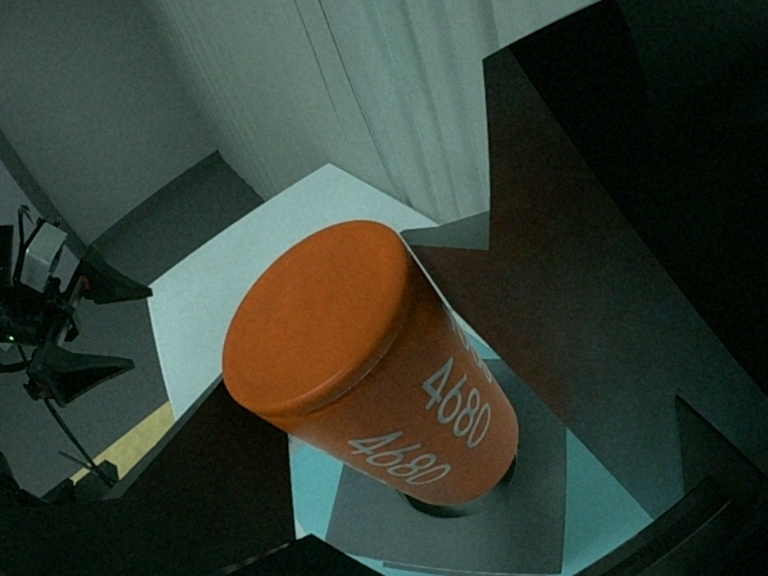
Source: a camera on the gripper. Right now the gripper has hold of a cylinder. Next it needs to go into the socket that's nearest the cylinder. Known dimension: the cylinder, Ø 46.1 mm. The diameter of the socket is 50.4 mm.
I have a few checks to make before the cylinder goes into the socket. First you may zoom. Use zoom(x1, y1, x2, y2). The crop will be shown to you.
zoom(240, 186, 630, 576)
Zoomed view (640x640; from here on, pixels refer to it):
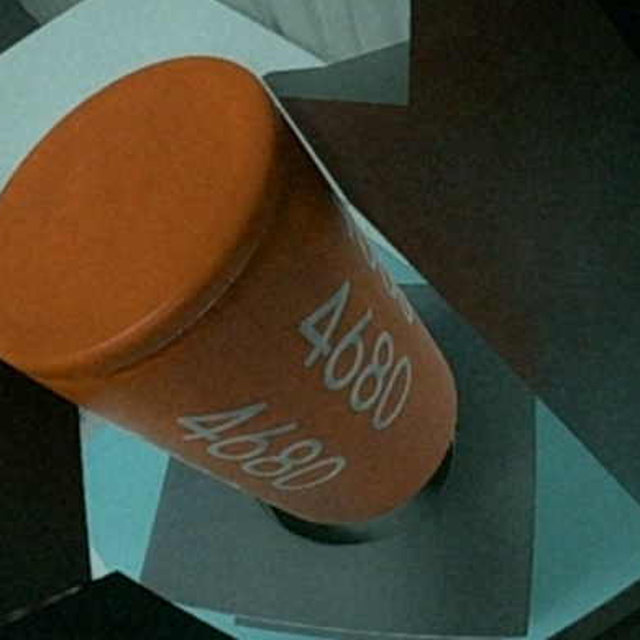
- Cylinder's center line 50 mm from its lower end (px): (225,308)
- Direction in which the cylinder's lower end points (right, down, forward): [0.49, 0.61, 0.62]
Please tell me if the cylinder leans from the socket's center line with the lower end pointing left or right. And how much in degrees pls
Right, 13°
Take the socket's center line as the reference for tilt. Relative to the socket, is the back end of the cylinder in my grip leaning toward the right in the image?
No
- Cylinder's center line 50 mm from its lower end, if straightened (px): (302,298)
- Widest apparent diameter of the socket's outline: 212 px
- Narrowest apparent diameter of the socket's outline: 192 px
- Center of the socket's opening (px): (348,442)
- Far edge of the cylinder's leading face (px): (315,332)
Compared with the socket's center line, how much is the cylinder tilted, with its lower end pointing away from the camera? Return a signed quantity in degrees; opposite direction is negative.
-5
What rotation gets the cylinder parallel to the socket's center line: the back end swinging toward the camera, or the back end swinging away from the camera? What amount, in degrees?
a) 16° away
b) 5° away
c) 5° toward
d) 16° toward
c
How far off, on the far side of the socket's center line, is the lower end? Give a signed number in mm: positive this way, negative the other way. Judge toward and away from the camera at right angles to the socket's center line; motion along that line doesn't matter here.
-3
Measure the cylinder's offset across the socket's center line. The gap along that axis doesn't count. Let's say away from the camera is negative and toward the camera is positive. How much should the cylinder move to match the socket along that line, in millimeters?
-3 mm
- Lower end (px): (348,417)
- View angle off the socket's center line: 19°
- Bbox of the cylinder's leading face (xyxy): [249, 318, 457, 524]
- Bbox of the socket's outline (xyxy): [245, 349, 454, 544]
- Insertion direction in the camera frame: [0.27, 0.66, 0.70]
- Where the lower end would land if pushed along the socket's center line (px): (360,449)
